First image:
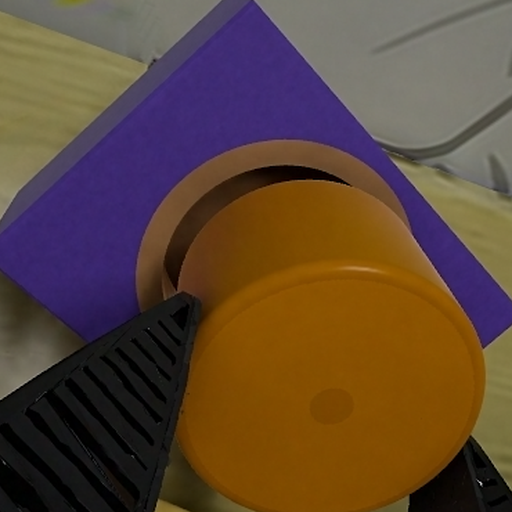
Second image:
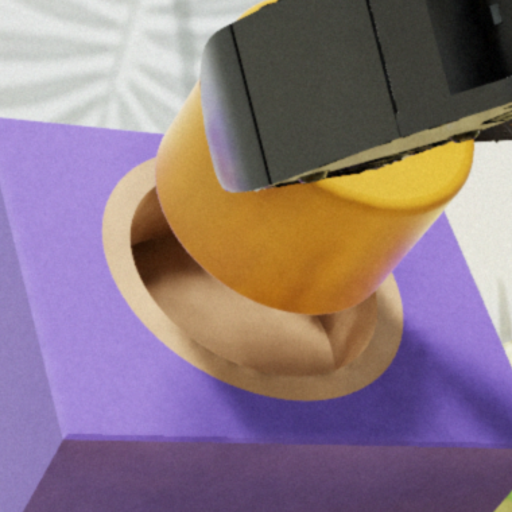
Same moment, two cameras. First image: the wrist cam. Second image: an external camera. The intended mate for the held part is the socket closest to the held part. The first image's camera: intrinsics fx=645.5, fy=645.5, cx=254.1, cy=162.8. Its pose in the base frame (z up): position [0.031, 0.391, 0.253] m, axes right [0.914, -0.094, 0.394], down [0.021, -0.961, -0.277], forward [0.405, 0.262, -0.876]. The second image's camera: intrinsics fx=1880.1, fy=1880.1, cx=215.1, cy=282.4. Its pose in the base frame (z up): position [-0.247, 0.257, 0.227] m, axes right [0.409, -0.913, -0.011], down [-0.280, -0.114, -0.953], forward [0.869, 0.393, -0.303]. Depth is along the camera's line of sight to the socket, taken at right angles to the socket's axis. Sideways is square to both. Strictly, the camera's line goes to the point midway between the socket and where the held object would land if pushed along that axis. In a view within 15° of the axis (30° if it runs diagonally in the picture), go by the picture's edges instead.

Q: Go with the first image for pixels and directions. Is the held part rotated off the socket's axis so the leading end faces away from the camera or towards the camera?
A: Towards
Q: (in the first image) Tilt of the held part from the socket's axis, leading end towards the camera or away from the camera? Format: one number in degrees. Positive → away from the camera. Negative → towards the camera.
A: -2
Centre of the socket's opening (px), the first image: [279, 276]
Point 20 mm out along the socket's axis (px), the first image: [295, 318]
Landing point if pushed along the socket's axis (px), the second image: [245, 254]
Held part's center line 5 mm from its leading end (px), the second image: [283, 194]
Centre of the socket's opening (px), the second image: [256, 269]
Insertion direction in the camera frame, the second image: [-0.38, 0.64, 0.67]
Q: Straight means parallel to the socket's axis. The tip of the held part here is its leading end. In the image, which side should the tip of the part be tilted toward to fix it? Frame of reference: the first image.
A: Left
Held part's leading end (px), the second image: [272, 209]
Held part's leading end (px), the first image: [300, 289]
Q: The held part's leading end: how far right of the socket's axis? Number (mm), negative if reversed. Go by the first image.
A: 3.3
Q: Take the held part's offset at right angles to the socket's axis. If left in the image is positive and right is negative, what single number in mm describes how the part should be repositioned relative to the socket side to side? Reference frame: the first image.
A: +3.3 mm
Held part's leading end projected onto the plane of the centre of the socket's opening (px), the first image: [287, 261]
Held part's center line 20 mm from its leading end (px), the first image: [315, 345]
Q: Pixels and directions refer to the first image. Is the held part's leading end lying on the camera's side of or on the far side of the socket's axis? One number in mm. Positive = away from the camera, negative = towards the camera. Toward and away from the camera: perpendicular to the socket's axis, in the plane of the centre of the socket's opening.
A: -2.7
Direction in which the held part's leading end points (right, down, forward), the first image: [-0.08, -0.35, 0.93]
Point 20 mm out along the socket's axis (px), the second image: [294, 206]
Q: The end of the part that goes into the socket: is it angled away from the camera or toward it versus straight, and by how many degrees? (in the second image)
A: Away from the camera, 4°
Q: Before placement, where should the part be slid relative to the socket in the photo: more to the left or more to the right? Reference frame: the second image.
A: It should be slid more to the right.
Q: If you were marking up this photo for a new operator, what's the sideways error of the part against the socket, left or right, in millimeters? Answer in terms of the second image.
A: Left, 3.5 mm
